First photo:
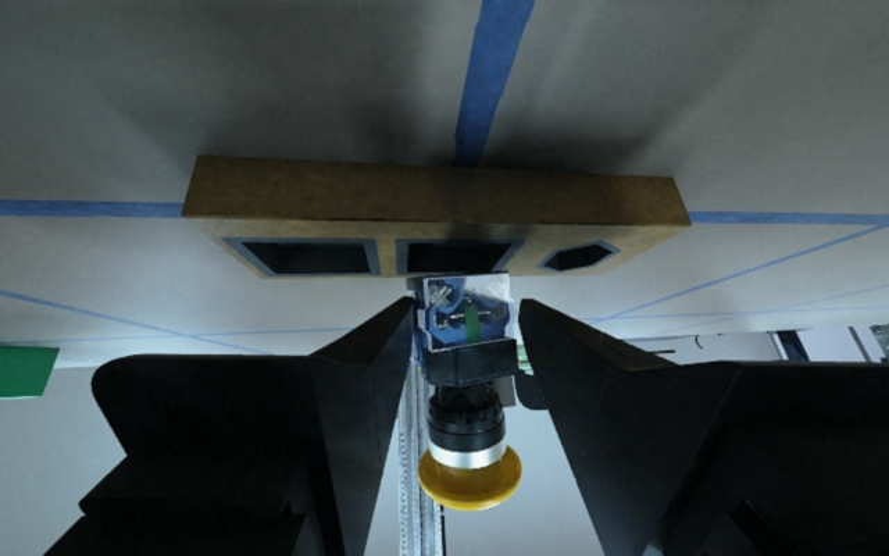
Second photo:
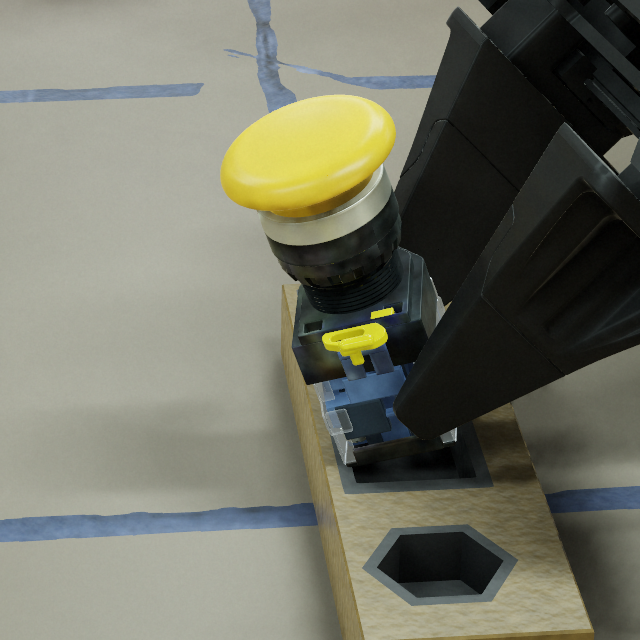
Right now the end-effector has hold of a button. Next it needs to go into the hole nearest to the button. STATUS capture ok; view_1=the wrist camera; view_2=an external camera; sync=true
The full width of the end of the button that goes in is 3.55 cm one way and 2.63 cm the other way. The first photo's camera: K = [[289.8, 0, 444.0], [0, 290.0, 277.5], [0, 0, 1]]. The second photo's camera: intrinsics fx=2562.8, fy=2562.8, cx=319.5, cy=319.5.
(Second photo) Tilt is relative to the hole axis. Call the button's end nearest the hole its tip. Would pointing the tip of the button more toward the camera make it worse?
No
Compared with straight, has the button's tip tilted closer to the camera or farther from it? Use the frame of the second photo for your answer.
Farther from the camera.
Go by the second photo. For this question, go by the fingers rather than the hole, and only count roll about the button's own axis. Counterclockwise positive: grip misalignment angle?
-19°
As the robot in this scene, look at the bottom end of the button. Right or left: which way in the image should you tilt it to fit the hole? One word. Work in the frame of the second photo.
left
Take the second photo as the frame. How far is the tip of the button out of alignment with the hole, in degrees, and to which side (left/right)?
18 degrees, right
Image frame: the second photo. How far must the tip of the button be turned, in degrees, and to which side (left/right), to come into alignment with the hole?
18 degrees, left
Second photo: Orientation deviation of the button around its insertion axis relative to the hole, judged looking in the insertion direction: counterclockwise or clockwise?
clockwise
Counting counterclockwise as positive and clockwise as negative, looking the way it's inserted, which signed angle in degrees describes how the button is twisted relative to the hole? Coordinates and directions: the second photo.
-11°
